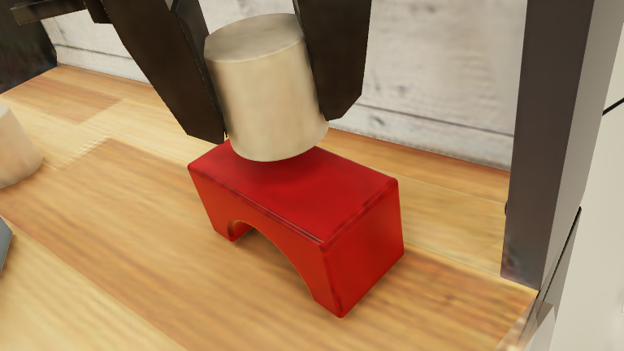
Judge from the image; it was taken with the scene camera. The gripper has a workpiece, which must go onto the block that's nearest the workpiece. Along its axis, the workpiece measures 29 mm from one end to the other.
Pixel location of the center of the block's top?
(282, 170)

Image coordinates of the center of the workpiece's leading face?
(280, 132)

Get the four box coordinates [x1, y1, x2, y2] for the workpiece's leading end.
[231, 106, 329, 162]

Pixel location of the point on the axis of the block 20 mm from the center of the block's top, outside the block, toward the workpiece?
(265, 109)

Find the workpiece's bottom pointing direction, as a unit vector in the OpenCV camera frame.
[0.18, 0.78, 0.60]

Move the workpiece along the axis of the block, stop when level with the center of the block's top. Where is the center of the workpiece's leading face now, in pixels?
(286, 155)

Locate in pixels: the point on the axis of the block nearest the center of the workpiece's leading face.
(275, 146)

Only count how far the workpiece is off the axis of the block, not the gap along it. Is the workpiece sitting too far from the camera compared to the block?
Yes

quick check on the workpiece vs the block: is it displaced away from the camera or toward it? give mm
away from the camera, 6.6 mm

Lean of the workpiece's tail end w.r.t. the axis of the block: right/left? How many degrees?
0 degrees

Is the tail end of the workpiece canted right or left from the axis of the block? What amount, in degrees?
0 degrees

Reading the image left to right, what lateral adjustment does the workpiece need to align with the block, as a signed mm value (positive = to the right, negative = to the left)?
-2.2 mm

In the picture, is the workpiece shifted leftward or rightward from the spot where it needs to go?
It's shifted rightward.
